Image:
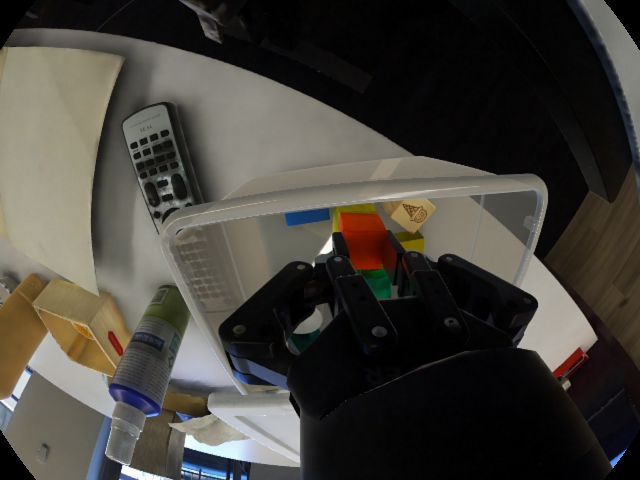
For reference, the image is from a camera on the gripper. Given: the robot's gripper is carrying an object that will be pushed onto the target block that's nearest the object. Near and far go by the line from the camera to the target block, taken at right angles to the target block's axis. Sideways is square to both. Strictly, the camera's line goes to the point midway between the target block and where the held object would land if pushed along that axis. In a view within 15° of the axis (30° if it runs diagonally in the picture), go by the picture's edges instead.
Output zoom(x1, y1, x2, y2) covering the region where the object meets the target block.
zoom(320, 200, 420, 300)
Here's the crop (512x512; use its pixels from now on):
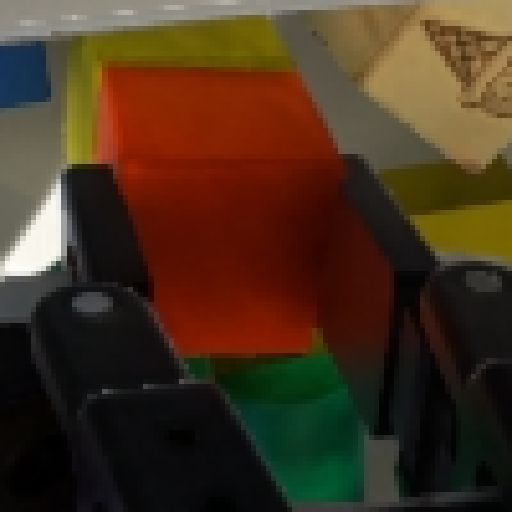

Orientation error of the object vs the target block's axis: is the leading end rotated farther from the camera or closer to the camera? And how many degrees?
0°

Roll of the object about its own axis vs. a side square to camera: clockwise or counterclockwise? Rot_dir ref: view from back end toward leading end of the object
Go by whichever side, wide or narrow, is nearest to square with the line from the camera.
Clockwise

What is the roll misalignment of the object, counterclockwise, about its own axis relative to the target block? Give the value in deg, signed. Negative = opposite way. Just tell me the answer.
-2

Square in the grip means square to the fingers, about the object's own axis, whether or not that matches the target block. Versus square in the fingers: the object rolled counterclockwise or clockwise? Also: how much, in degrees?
3° clockwise

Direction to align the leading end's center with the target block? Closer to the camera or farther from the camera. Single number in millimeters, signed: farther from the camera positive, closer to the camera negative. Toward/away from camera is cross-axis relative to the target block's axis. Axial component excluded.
2.2

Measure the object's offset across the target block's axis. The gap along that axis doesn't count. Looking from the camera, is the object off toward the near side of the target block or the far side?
Near side
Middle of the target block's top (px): (191, 155)
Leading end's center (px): (190, 157)
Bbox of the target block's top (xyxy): [85, 62, 301, 244]
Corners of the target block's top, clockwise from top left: (93, 65), (301, 62), (279, 236), (85, 244)
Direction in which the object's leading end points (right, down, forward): [-0.06, -0.52, 0.85]
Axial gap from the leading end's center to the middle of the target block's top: 4.2 mm
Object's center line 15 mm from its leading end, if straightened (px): (212, 210)
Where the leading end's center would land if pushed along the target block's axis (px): (185, 144)
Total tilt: 1°
